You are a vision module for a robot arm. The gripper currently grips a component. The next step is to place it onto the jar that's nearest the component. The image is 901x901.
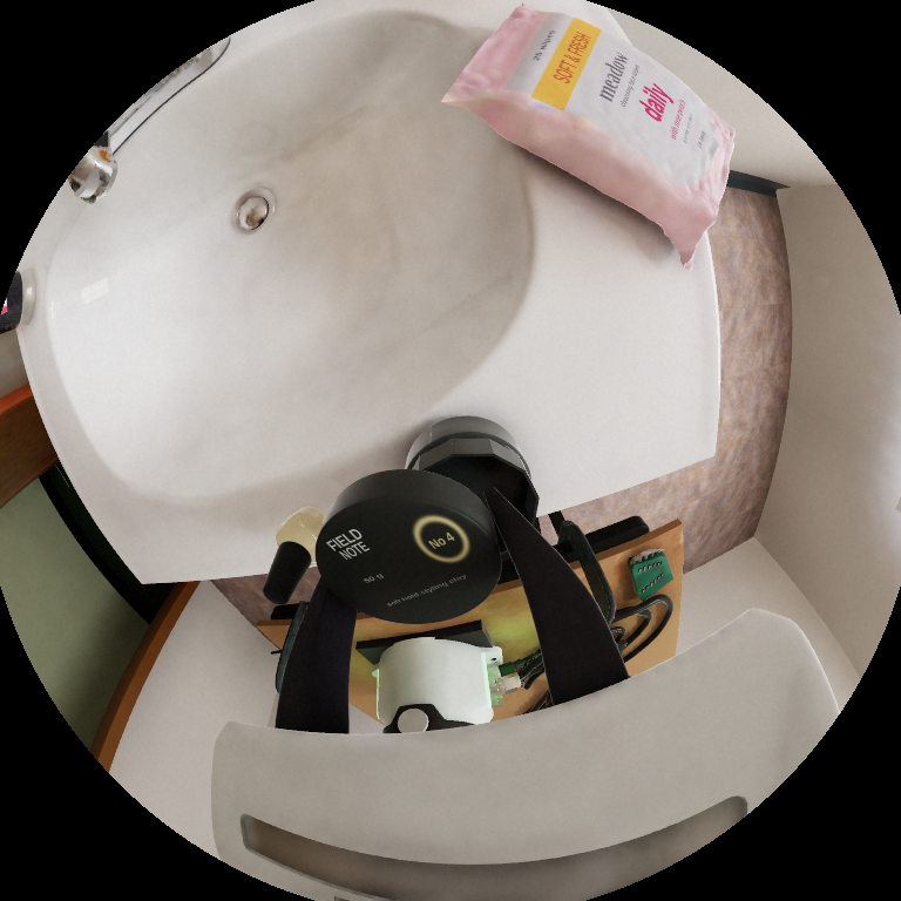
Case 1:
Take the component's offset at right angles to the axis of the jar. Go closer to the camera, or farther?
Closer.
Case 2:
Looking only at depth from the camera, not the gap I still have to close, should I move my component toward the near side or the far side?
Toward the near side.
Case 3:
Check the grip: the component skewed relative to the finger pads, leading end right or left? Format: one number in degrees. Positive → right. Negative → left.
0
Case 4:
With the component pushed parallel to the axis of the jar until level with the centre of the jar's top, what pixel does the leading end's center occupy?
[412, 517]
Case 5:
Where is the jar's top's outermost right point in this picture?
[538, 512]
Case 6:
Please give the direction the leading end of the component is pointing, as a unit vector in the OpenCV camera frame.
[-0.03, -0.45, 0.89]
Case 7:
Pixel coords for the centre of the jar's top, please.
[470, 515]
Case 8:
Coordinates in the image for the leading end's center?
[410, 541]
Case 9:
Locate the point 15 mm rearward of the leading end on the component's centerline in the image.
[407, 566]
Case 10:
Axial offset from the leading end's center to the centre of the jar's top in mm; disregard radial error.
16.5 mm
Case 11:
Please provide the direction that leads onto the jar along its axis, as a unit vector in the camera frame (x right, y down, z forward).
[-0.03, -0.45, 0.89]
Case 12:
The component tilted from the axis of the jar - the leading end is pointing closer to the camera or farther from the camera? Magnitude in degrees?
0 degrees
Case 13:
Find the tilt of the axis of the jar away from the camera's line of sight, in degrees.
38 degrees
